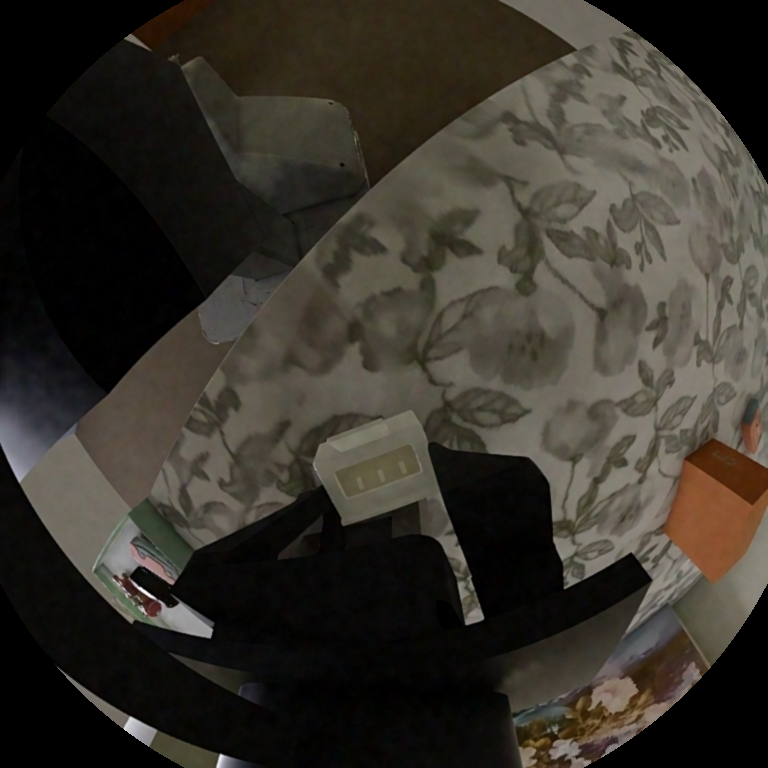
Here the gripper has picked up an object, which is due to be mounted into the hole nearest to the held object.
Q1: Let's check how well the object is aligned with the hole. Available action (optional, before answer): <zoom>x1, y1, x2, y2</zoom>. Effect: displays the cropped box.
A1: <zoom>150, 280, 570, 700</zoom>
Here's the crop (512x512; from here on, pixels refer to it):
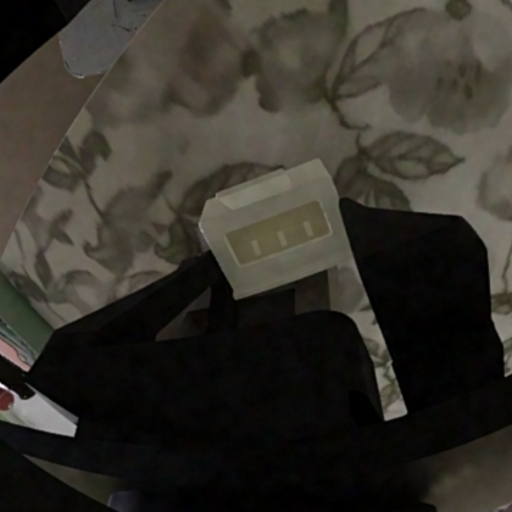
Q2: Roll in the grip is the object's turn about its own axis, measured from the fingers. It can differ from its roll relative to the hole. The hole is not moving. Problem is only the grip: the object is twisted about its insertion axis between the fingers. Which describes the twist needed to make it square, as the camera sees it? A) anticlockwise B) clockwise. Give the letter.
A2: B
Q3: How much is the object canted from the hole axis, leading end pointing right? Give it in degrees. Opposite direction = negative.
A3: -1
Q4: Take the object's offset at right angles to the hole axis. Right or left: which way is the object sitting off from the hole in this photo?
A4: right
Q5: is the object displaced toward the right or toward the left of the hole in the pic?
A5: toward the right
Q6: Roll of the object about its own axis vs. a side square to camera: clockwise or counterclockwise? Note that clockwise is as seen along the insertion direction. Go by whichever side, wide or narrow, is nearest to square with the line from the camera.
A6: Clockwise
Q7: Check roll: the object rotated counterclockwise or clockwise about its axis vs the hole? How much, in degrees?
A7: Counterclockwise, 8°
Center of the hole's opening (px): [232, 323]
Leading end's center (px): [293, 263]
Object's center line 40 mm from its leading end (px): [254, 173]
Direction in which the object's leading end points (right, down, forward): [0.35, 0.92, 0.19]
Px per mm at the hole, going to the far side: 1.4
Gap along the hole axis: 13 mm
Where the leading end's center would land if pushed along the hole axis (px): [304, 287]
